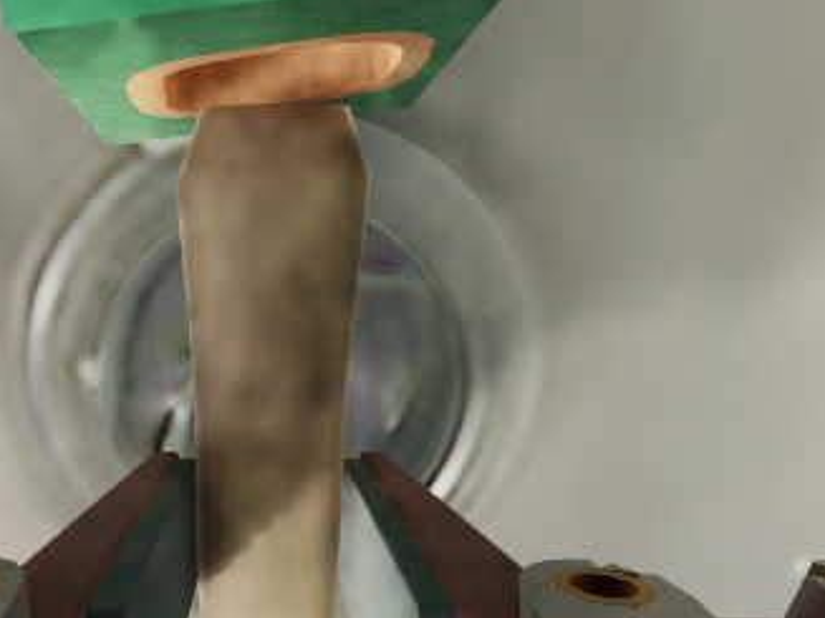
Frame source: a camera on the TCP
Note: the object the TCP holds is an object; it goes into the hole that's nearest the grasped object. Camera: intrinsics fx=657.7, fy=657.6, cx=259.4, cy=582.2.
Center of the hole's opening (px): (277, 80)
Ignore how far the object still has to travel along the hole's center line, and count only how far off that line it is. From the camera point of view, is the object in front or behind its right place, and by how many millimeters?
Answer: Behind, 3 mm
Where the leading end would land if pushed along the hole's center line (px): (273, 88)
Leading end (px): (274, 103)
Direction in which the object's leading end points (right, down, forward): [0.00, -0.90, -0.44]
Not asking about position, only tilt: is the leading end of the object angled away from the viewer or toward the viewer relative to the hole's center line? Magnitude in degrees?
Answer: 2° toward
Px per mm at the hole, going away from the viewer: 2.6
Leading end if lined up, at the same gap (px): (278, 95)
